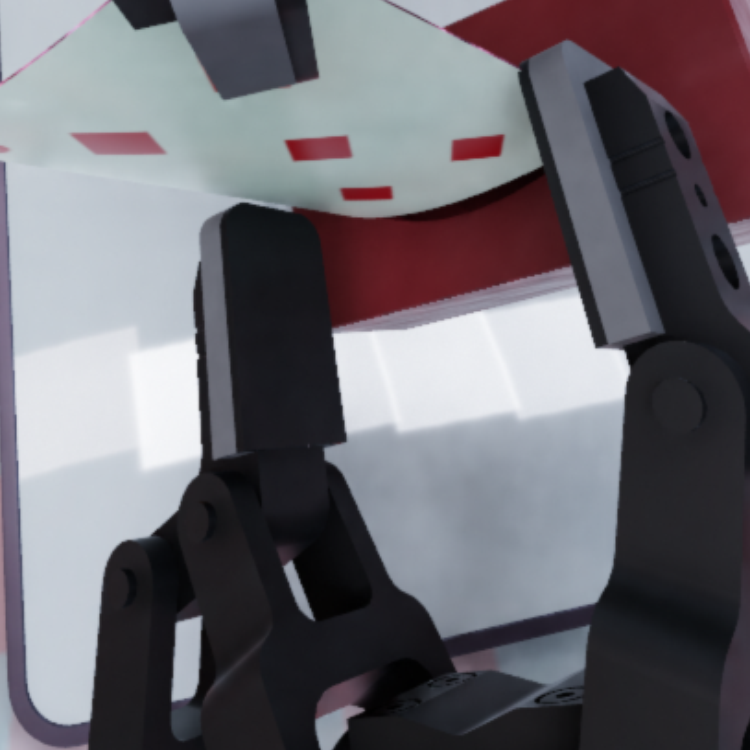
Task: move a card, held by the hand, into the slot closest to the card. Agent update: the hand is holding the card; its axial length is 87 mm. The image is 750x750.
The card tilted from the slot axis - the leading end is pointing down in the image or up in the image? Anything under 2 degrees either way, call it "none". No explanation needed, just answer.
none
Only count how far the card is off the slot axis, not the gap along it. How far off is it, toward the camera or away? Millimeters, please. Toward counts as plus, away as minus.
+3.1 mm
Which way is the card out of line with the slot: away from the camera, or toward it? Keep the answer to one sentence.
It is out of line toward the camera.
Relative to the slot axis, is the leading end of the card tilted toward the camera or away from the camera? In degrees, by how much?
3 degrees toward
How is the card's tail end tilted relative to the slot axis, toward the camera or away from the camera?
Away
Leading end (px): [481, 183]
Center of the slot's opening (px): [485, 181]
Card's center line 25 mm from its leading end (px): [398, 160]
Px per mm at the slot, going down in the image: 5.4
